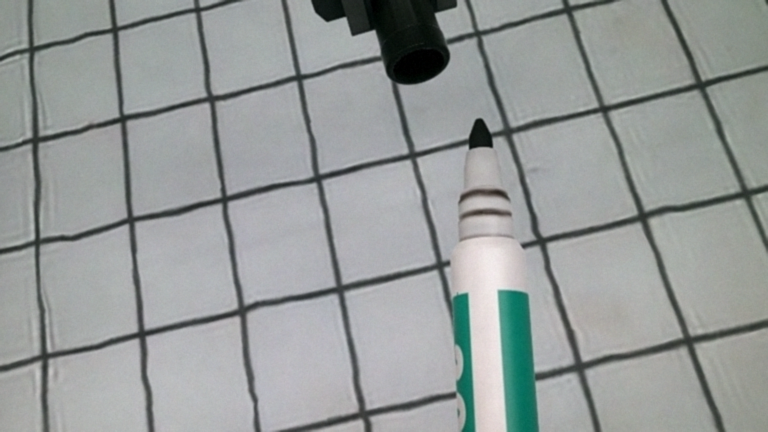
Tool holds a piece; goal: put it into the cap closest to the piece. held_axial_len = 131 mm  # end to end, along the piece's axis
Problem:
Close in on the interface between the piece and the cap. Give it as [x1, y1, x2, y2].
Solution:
[270, 0, 620, 350]
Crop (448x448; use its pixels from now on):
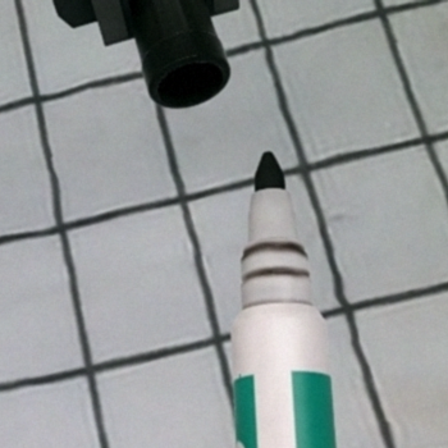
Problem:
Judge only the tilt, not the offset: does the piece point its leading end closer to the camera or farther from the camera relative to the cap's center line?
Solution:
Closer
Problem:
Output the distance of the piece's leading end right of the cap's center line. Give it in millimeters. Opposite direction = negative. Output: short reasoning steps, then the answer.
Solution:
Leading end at (267, 152), cap at (190, 84)
Gap along the axis ≈ 21.3 mm
Pushed straight in, it lands at (234, 57)
Its miss has a component of 50.5 px right
Scale that way ≈ 5.4 px/mm
Offset = 50.5 / 5.4 = 9.4 mm
=> 9.4
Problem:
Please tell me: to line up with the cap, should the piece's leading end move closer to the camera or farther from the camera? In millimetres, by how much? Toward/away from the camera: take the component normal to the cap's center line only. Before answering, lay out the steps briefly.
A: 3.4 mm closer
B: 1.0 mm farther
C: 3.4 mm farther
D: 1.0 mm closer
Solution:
Leading end at (267, 152), cap at (190, 84)
Gap along the axis ≈ 21.3 mm
Pushed straight in, it lands at (234, 57)
Its miss has a component of 10.5 px closer to the camera
Scale that way ≈ 3.05 px/mm
Offset = 10.5 / 3.05 = 3.4 mm
=> C
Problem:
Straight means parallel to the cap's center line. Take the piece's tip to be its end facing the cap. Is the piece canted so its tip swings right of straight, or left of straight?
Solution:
Right
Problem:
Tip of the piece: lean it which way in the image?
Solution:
Left
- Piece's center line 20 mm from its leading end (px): (274, 260)
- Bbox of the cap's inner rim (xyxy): [157, 62, 223, 104]
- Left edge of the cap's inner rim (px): (158, 95)
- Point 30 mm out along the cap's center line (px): (234, 219)
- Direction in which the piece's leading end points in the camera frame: [-0.03, -0.96, 0.28]
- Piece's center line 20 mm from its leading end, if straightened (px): (301, 250)
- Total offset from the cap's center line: 10.0 mm
